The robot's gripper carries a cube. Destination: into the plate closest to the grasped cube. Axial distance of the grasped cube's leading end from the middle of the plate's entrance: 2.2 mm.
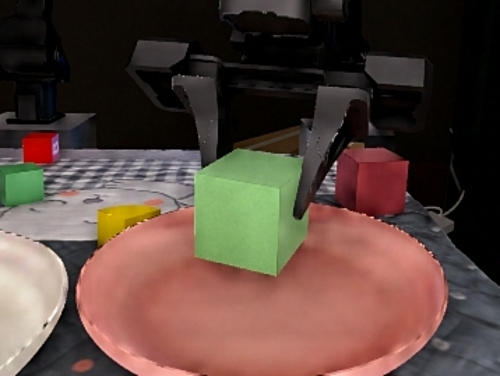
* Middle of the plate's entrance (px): (269, 258)
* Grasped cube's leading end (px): (254, 245)
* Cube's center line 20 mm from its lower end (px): (254, 214)
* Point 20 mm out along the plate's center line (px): (271, 225)
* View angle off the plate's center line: 64 degrees
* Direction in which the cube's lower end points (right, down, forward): [-0.05, 0.97, 0.22]
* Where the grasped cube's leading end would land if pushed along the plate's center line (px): (254, 249)

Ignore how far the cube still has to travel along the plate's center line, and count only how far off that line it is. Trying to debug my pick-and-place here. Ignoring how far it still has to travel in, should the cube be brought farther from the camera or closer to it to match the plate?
Closer

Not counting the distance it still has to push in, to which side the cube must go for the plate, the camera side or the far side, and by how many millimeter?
To the camera side, 12 mm.

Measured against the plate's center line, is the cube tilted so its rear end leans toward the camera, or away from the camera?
Toward

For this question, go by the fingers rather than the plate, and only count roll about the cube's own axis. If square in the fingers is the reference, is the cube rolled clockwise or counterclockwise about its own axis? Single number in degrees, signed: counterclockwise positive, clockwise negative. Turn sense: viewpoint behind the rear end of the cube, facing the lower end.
-9

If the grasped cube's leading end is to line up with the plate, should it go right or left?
Right

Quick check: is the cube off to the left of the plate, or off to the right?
It's off to the left.

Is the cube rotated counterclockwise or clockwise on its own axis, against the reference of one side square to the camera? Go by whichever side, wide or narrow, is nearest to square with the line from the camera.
Clockwise
